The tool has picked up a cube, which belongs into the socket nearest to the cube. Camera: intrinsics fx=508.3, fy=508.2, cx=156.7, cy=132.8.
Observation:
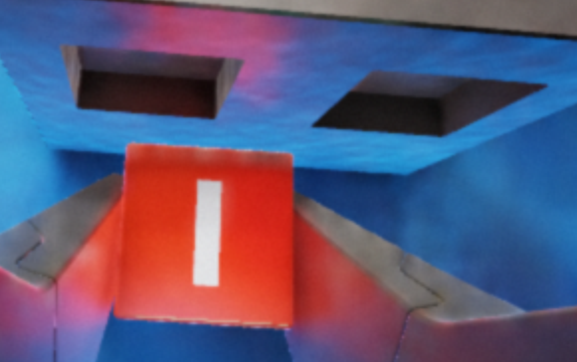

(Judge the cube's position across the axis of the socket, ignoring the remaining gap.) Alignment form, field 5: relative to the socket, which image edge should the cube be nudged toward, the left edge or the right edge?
Left edge

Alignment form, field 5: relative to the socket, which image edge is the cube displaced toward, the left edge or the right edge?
Right edge

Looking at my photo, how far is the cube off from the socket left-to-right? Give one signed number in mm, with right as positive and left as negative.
+11.9 mm

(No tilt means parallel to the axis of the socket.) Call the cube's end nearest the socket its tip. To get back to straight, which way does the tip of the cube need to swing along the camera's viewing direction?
Away from the camera
